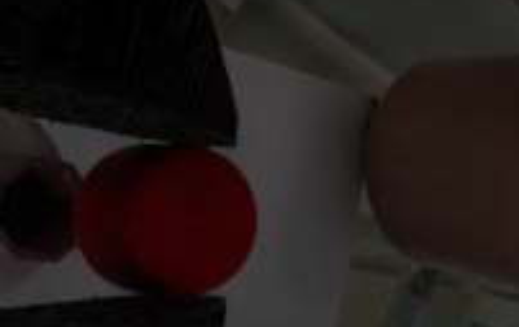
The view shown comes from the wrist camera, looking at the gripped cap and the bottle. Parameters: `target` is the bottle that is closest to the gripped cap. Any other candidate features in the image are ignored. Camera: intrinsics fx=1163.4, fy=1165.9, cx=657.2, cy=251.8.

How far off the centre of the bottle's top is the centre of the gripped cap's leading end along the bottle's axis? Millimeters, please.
24.5 mm
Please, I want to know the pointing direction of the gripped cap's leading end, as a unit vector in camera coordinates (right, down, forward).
[-0.82, -0.04, 0.57]
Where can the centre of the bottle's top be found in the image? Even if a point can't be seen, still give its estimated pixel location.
(44, 210)
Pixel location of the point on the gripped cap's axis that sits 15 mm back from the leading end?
(196, 220)
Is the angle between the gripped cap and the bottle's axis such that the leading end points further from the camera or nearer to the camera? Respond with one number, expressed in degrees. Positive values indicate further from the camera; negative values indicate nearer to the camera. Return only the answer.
+2
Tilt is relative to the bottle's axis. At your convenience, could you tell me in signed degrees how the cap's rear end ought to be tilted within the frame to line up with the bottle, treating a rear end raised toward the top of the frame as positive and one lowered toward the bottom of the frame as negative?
-4°
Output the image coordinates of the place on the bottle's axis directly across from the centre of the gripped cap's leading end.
(126, 222)
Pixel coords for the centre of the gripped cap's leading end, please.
(141, 218)
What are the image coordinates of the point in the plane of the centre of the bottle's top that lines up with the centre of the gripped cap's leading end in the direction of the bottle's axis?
(58, 206)
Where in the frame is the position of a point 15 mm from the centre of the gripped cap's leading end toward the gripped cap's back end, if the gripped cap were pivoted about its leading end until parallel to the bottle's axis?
(197, 227)
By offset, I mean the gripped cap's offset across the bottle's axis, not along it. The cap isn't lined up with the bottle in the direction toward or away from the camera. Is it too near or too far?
Too far
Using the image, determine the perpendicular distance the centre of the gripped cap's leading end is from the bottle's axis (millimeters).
2.6 mm
